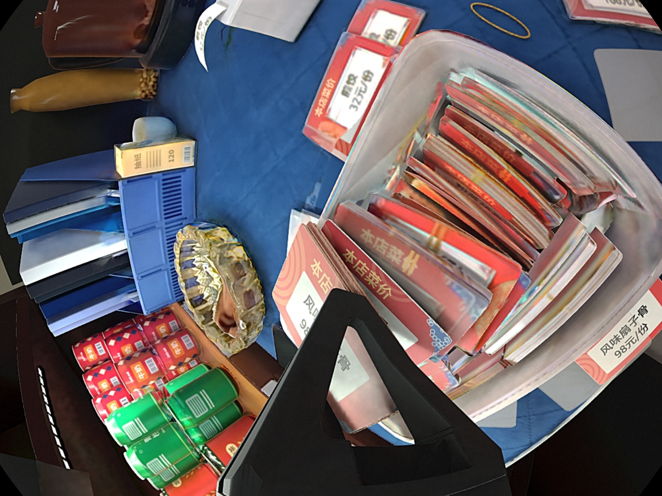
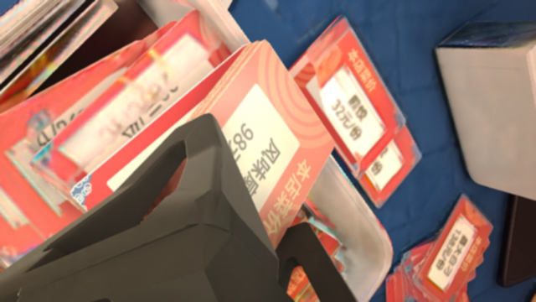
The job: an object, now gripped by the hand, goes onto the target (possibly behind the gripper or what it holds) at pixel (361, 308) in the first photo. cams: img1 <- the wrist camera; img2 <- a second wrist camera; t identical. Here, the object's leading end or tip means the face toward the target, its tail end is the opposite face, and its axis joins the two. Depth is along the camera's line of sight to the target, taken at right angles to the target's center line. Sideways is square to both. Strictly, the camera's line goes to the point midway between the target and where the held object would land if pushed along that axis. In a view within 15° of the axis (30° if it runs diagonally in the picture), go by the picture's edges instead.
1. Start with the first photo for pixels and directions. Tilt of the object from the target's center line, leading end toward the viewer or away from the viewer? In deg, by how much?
2.4 deg toward
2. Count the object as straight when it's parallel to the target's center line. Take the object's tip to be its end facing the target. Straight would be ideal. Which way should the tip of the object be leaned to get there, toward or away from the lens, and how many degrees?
Away from the lens, 2.4°
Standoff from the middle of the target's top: 24 mm
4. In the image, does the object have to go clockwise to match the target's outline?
Yes.
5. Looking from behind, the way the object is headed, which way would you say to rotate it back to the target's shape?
Clockwise.
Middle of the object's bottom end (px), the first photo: (337, 330)
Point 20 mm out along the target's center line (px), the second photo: (226, 175)
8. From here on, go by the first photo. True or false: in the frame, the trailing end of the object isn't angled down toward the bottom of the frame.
True
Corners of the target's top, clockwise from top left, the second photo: (66, 192), (248, 39), (309, 140), (160, 285)
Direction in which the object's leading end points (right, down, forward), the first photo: [0.79, -0.07, 0.62]
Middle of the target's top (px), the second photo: (203, 163)
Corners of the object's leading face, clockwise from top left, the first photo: (315, 220), (432, 389), (358, 428), (282, 292)
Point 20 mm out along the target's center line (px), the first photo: (340, 326)
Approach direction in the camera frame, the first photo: [0.59, -0.28, 0.75]
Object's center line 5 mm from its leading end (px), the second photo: (240, 182)
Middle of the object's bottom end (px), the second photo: (231, 181)
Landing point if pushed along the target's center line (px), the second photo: (204, 166)
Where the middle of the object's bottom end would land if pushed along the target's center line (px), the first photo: (363, 308)
